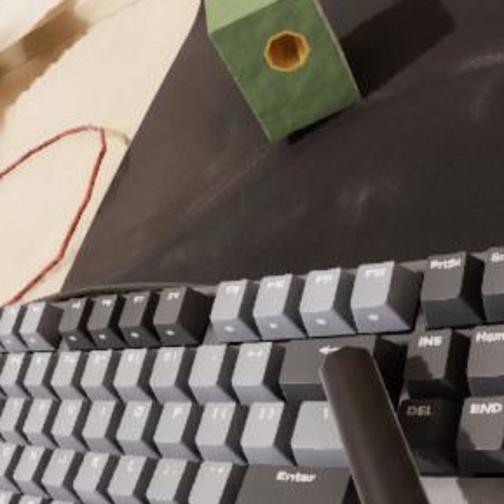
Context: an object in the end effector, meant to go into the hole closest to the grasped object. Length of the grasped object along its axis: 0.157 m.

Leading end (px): (345, 362)
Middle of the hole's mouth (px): (286, 51)
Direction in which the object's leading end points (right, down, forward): [-0.28, -0.54, 0.79]
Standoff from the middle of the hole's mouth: 185.6 mm
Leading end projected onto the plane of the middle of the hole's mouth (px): (267, 48)
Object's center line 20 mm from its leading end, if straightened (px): (360, 419)
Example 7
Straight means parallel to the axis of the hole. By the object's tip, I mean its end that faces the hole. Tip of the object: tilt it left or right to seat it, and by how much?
Right by 3°
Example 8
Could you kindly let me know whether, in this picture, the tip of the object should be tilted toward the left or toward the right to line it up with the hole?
The tip should be tilted toward the right.
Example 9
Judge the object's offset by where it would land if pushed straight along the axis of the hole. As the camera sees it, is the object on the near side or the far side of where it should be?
the near side
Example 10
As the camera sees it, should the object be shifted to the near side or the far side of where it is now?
the far side
